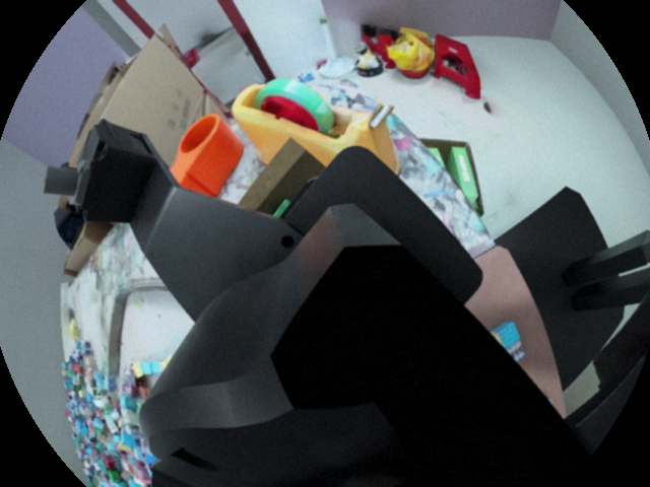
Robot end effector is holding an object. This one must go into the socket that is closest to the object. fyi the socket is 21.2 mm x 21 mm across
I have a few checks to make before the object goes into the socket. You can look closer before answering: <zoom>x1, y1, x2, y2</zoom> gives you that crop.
<zoom>230, 140, 340, 250</zoom>
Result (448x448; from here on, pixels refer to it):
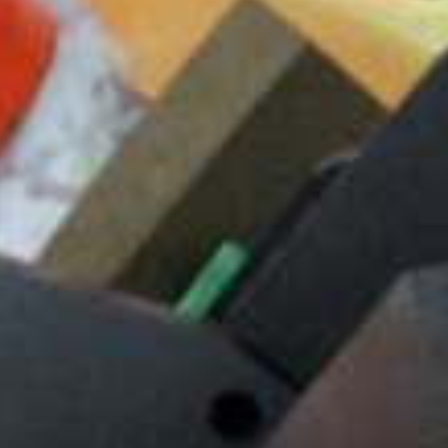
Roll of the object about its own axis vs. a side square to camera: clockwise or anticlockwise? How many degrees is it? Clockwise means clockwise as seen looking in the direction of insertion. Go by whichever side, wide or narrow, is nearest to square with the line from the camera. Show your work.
Across its leading end, its midline runs from (190, 335) to (254, 251)
Square to the camera, that would run from (183, 332) to (260, 255)
So it's rolled about 15° anticlockwise
Answer: 15 deg anticlockwise
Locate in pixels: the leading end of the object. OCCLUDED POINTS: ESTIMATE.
(221, 293)
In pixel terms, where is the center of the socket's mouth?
(220, 292)
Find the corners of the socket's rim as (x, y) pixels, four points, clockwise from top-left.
(224, 235), (284, 264), (218, 343), (153, 323)
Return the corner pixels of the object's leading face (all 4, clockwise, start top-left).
(225, 239), (280, 261), (218, 342), (159, 328)
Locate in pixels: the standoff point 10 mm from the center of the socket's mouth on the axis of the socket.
(249, 326)
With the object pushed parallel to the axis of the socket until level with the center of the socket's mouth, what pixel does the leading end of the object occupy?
(213, 284)
